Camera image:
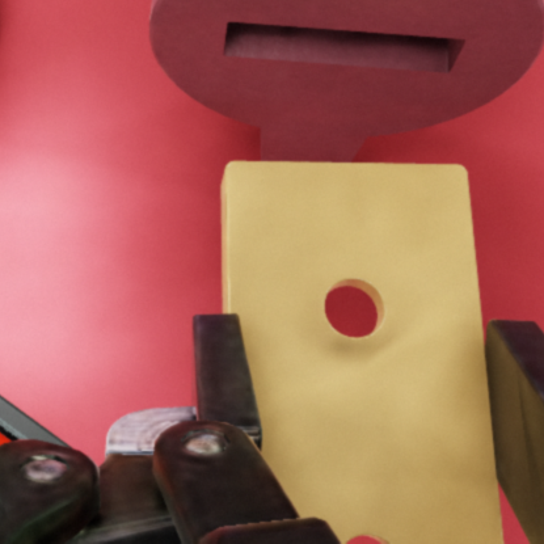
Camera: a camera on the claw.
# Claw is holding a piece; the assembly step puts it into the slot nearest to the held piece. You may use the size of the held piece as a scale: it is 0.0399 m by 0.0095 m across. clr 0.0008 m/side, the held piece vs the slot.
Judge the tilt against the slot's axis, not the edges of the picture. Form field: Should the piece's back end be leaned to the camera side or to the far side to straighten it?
The back end should be leaned 7° to the camera side.
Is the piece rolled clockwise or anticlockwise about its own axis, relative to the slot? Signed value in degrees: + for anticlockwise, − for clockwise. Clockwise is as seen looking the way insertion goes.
-1
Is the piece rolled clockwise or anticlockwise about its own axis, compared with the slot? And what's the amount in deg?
1° clockwise
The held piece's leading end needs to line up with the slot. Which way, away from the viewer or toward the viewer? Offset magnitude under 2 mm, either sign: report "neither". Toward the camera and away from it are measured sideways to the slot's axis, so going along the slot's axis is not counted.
neither
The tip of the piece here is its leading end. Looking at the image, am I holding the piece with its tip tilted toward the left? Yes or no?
Yes
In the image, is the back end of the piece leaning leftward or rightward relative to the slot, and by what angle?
Rightward, 3°
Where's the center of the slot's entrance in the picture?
[340, 47]
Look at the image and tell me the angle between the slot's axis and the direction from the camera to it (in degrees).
57
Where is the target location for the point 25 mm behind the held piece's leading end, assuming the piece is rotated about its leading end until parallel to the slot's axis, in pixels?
[339, 312]
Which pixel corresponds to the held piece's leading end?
[340, 171]
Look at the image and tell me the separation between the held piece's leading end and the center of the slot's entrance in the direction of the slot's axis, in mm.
24.9
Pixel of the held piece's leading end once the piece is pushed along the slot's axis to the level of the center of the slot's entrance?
[341, 47]
